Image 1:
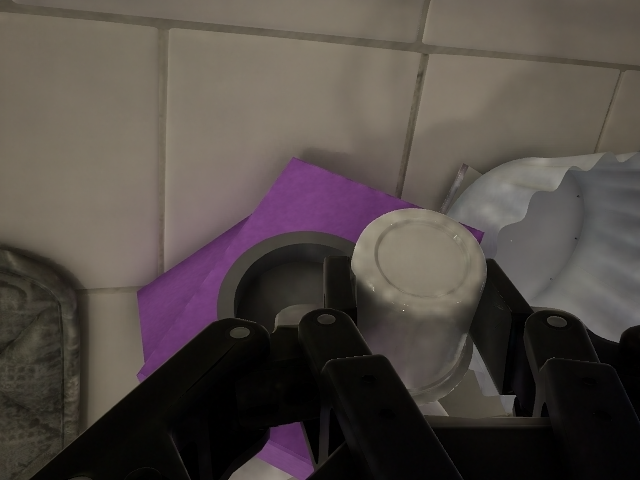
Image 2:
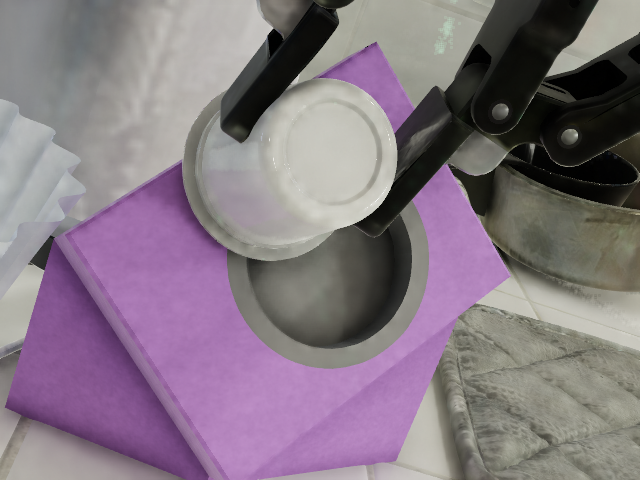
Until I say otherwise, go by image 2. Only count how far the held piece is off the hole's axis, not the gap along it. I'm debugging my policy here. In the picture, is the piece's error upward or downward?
Upward

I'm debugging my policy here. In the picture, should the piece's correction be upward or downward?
Downward

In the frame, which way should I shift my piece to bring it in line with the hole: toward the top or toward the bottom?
bottom

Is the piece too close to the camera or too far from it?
Too close
